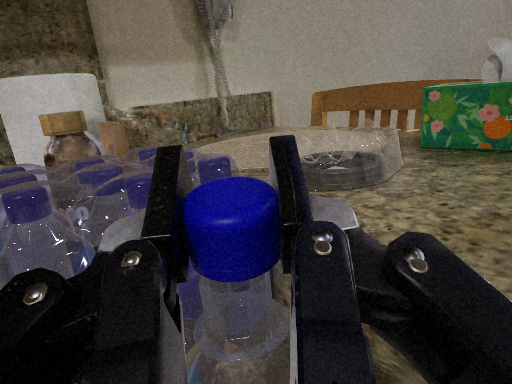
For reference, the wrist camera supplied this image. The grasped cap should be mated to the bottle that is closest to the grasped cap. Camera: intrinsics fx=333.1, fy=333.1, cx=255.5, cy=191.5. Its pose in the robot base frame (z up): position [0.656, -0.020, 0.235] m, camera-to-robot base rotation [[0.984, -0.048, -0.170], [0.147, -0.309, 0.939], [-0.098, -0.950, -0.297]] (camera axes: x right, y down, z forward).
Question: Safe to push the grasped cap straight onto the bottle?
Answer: Not yet. Tilt the grasped cap's top 10 deg away from the viewer, pivoting on its leading end. Shift the grasped cap 1.7 mm to the left. Then guide it straight on.

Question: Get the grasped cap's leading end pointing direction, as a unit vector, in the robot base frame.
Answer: [-0.03, 0.17, -0.98]

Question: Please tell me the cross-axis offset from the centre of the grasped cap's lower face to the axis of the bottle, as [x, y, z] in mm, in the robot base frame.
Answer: [-1.7, -0.4, 0.0]

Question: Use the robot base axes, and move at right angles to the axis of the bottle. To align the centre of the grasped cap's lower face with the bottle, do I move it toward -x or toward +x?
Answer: -x

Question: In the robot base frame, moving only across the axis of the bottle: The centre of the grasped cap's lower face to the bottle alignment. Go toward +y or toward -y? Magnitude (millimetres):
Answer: -y, 0.4 mm

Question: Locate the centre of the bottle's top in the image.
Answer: (234, 273)

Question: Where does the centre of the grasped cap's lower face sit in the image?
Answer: (236, 250)

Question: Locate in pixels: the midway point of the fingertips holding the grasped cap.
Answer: (229, 165)

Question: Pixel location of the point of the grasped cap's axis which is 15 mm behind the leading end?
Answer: (230, 210)

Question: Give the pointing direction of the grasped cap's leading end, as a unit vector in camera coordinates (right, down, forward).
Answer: [0.09, 0.88, 0.46]

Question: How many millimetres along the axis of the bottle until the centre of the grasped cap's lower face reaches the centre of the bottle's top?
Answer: 8.2 mm

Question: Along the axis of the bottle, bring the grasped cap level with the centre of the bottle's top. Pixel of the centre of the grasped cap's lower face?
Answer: (239, 273)
